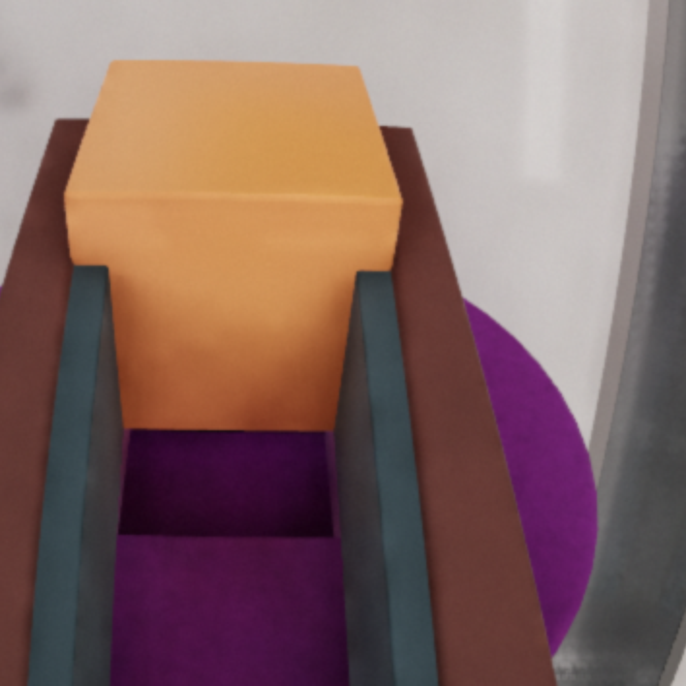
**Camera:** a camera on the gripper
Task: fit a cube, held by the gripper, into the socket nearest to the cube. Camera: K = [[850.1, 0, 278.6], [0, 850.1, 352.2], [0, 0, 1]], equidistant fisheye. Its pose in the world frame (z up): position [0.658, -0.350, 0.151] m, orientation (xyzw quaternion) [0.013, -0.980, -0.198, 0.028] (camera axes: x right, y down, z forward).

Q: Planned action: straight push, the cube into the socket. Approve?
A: Yes. It's lined up and straight, so guide it straight in.
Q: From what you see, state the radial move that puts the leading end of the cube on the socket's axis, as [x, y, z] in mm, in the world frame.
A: [0.1, 0.0, 0.1]
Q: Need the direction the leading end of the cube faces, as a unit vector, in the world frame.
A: [0.00, 0.95, -0.31]
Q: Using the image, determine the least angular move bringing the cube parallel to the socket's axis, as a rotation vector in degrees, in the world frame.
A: [0, 0, 0]
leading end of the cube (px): (228, 337)
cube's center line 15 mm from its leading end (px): (231, 224)
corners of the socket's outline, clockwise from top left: (122, 349), (334, 353), (356, 537), (95, 533)
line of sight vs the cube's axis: 50 degrees
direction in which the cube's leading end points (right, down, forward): [-0.05, 0.76, 0.65]
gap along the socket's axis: 15.9 mm
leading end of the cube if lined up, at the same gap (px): (228, 337)
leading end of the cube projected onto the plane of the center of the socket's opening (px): (227, 434)
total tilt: 0 degrees
